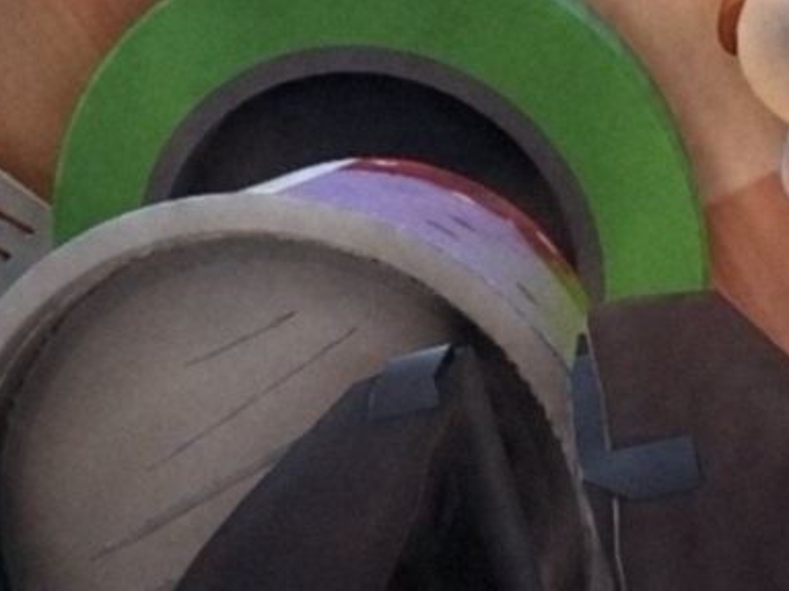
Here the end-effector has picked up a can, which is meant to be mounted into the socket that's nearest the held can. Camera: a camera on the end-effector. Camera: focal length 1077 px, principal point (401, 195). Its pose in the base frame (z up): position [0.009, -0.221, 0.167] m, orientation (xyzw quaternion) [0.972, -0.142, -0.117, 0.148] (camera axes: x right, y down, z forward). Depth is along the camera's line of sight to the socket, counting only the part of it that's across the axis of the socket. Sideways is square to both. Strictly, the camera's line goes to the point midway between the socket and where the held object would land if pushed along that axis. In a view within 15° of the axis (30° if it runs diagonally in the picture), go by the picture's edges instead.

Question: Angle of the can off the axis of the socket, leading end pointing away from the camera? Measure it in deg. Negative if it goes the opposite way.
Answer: +11.7
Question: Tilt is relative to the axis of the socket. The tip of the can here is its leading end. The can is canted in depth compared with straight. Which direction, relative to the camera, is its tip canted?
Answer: Away from the camera
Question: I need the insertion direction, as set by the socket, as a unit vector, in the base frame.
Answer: [0.00, 0.00, -1.00]
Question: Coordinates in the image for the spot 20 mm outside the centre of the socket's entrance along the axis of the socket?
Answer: (330, 338)
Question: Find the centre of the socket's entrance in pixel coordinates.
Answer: (362, 281)
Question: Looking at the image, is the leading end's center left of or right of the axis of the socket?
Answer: right
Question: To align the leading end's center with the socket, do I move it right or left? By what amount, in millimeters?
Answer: 8.5 mm left
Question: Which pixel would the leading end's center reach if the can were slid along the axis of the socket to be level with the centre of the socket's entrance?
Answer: (404, 319)
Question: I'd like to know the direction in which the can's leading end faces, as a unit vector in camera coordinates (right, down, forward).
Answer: [0.17, -0.11, 0.98]
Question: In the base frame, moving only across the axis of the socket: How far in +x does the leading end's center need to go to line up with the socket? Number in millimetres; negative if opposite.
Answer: -4.5
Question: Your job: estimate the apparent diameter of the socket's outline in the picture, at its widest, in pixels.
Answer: 427
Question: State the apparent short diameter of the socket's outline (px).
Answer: 382
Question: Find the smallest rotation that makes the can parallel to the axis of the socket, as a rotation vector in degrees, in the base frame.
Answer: [12, -5, 0]
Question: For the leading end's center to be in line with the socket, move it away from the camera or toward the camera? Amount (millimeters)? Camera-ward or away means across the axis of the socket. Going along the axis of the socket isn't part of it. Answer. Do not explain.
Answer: 2.6 mm toward
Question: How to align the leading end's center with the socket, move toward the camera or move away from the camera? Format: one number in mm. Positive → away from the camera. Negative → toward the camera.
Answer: -2.6
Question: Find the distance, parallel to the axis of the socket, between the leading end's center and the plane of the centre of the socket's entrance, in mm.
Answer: 21.5 mm
